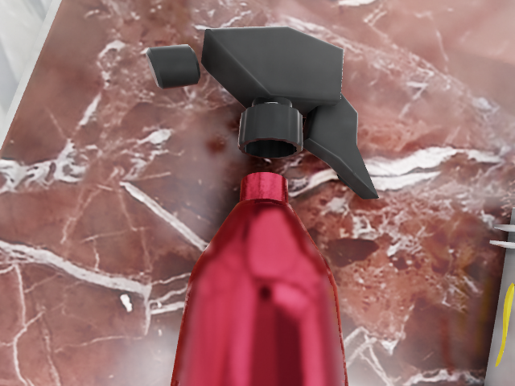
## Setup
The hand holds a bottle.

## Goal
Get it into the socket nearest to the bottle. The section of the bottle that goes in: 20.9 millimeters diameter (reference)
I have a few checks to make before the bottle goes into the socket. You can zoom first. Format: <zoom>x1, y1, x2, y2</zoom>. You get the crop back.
<zoom>160, 66, 480, 386</zoom>
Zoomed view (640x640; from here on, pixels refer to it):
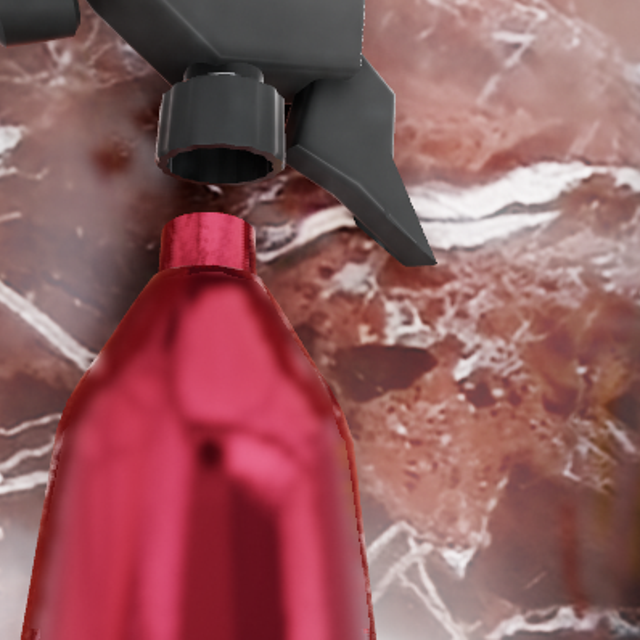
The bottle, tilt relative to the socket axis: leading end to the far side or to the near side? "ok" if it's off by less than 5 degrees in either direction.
far side
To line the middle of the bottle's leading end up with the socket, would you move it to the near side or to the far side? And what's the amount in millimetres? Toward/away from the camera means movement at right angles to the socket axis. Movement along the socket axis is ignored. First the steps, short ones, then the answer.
Leading end at (208, 236), socket at (219, 168)
Gap along the axis ≈ 14.0 mm
Pushed straight in, it lands at (210, 175)
Its miss has a component of 8.0 px to the far side
Scale that way ≈ 1.44 px/mm
Offset = 8.0 / 1.44 = 5.6 mm
Answer: near side, 5.6 mm
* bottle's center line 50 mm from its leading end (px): (201, 494)
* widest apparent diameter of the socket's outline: 106 px
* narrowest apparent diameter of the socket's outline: 36 px
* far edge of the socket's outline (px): (218, 183)
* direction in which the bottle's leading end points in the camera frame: [0.04, -0.91, 0.41]
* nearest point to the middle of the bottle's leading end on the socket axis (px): (217, 232)
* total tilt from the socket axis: 18 degrees
